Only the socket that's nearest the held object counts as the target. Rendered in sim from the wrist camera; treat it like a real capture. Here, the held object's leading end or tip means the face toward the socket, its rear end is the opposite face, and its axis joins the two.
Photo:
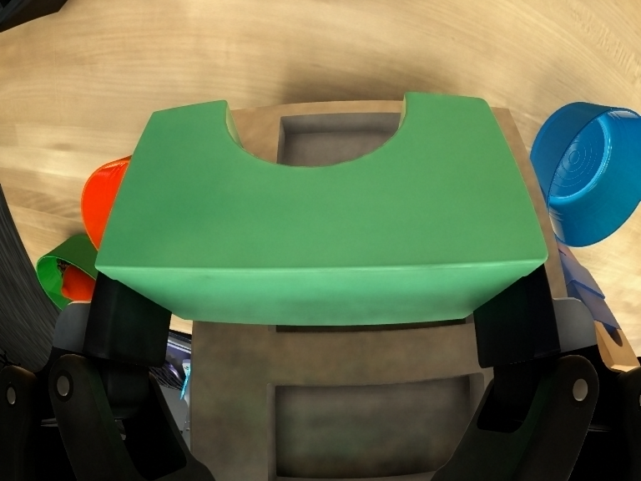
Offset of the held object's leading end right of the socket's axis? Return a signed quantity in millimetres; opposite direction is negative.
-17.1
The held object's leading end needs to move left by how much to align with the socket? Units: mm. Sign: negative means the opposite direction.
-17.1
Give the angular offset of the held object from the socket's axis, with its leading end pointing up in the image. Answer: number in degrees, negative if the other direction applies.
-5
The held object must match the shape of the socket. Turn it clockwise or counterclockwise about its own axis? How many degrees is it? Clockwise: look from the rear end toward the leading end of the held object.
Counterclockwise, 1°
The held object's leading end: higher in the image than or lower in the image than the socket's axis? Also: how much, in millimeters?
Lower, 2.1 mm
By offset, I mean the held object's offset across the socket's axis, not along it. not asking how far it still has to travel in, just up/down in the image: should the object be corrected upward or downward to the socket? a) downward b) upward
b
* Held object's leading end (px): (322, 254)
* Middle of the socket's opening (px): (375, 274)
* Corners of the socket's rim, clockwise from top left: (271, 226), (464, 221), (480, 322), (267, 332)
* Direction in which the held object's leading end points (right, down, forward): [0.06, 0.45, 0.89]
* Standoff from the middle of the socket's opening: 29.5 mm
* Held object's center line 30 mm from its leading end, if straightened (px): (312, 199)
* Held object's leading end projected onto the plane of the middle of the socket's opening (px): (327, 281)
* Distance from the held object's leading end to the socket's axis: 17.2 mm
